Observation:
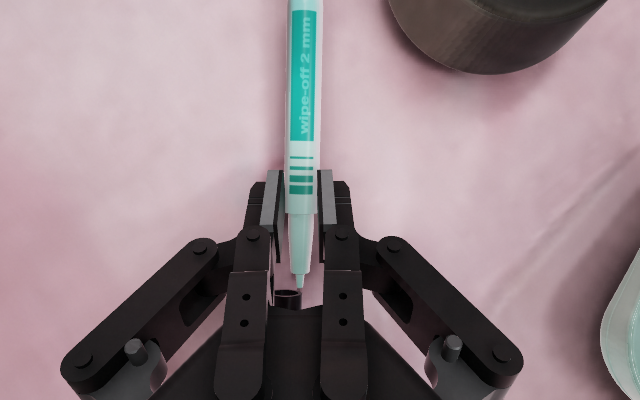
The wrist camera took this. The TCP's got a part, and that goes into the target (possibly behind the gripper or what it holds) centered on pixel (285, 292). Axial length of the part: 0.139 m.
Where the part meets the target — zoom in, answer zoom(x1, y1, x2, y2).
zoom(240, 210, 340, 310)
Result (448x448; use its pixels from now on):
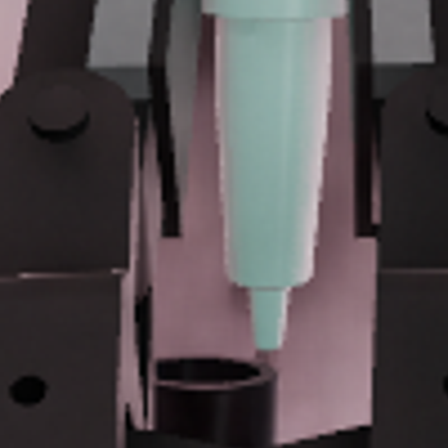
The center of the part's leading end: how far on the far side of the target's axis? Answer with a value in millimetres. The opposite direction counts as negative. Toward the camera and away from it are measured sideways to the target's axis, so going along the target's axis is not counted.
4.7
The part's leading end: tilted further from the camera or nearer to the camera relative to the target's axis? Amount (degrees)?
further, 6°
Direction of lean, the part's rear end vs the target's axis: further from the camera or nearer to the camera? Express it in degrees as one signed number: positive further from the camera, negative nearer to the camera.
-6
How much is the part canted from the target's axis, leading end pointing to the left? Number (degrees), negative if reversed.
-1
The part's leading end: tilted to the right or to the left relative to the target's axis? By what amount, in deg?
right, 1°
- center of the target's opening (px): [202, 371]
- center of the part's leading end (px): [267, 348]
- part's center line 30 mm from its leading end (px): [273, 73]
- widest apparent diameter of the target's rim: 116 px
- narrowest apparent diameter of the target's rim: 26 px
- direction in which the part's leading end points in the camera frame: [-0.02, 0.99, 0.11]
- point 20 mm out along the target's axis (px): [208, 180]
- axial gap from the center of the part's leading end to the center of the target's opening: 1.5 mm
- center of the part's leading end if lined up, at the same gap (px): [203, 357]
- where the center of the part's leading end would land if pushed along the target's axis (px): [267, 362]
